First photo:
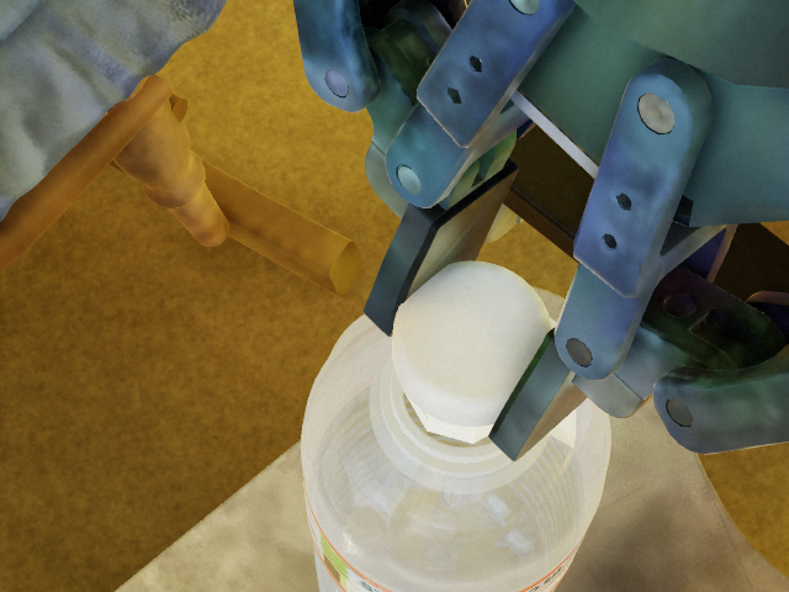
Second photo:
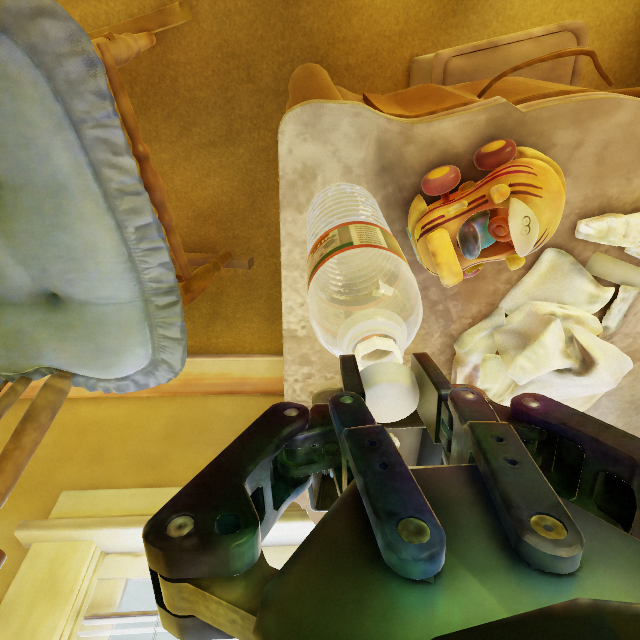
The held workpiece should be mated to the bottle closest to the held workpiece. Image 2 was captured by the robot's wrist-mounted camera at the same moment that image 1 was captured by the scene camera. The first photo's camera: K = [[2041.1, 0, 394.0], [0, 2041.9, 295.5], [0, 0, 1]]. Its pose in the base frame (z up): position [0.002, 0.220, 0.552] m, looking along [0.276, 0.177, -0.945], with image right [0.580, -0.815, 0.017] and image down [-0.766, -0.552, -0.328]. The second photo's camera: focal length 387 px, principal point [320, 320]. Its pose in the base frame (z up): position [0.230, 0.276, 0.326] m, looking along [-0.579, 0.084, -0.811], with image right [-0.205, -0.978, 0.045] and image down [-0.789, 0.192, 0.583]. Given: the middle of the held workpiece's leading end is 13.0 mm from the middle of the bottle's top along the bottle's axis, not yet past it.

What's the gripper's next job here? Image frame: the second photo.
It's lined up and straight, so push it straight on.
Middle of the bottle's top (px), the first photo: [467, 373]
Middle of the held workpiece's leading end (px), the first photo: [471, 351]
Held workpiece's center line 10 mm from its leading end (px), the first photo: [472, 333]
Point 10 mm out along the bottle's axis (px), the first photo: [469, 356]
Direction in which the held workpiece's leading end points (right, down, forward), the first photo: [0.01, 0.33, 0.94]
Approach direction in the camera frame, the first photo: [-0.02, 0.33, 0.94]
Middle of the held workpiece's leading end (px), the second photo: [383, 384]
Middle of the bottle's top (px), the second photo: [378, 364]
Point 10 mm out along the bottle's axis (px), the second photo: [382, 379]
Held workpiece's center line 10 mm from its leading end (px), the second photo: [387, 402]
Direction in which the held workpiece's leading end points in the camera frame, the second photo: [-0.02, -0.60, 0.80]
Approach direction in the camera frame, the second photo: [-0.04, -0.58, 0.81]
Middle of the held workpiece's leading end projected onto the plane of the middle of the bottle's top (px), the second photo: [378, 364]
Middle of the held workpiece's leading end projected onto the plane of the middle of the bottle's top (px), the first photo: [467, 372]
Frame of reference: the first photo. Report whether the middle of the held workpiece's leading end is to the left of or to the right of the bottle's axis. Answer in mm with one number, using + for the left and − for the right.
-0.1
